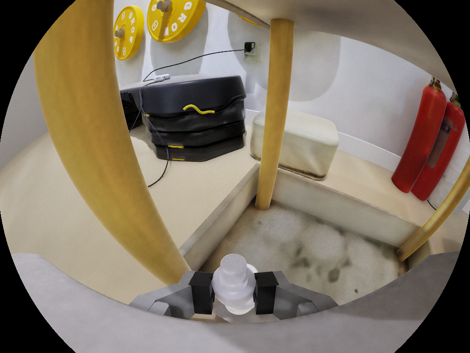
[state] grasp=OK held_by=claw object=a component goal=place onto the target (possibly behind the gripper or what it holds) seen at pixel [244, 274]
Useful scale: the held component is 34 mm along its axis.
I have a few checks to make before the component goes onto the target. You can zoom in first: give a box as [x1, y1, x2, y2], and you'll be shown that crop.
[180, 230, 290, 340]
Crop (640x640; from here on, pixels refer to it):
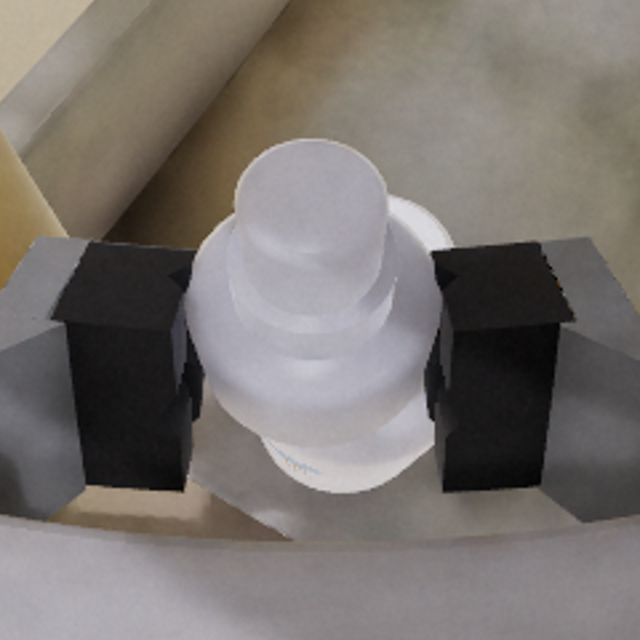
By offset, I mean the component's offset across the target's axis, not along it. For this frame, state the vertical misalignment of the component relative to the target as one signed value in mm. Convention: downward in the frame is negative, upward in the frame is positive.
-9.7 mm
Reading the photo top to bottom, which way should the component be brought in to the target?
Toward the top
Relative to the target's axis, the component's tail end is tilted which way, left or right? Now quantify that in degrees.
0.4 deg left
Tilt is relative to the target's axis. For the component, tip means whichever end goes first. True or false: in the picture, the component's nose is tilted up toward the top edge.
False
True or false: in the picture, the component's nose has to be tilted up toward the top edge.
True
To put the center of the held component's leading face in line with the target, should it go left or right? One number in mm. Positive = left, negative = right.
-6.5
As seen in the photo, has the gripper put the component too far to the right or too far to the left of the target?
It has put it too far to the left.
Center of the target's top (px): x=377, y=262
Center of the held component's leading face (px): x=314, y=344
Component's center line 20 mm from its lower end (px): x=312, y=271
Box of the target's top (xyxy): [298, 192, 455, 334]
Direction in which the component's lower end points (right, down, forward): [0.00, 0.84, 0.54]
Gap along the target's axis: 2.7 mm
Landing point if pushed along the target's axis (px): x=314, y=350
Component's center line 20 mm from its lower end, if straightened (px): x=314, y=296
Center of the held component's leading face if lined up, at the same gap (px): x=378, y=254
